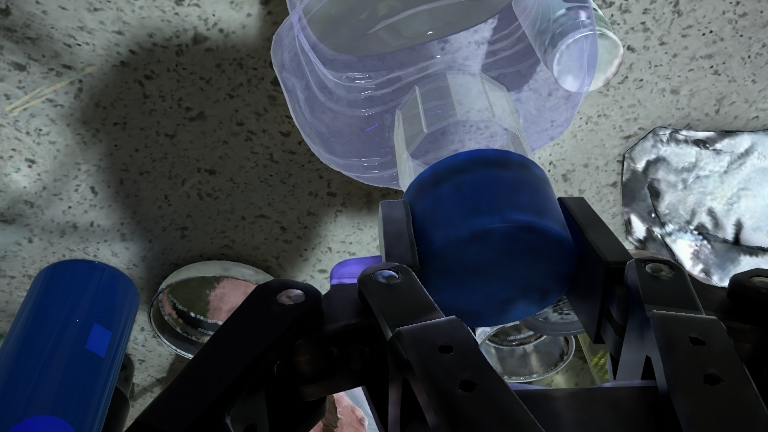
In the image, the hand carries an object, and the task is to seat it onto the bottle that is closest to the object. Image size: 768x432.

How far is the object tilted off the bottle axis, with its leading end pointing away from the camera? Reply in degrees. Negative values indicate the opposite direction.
-6

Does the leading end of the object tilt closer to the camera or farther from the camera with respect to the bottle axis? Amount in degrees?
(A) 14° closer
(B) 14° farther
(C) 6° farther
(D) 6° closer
D

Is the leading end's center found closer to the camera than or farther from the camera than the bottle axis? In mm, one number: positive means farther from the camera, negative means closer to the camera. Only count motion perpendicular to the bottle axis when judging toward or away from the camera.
10

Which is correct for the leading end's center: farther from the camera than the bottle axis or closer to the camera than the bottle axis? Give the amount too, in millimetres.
10 mm farther

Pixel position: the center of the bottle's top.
[466, 171]

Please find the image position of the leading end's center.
[474, 204]

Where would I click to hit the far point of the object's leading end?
[486, 250]

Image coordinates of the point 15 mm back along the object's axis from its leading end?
[484, 246]

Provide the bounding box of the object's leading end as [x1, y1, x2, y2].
[399, 146, 550, 252]

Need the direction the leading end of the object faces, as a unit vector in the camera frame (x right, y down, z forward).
[-0.08, -0.73, 0.68]

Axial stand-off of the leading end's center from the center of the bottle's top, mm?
3 mm

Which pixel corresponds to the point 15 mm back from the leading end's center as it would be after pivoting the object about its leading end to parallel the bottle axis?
[484, 241]

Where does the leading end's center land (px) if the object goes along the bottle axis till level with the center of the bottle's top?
[472, 198]
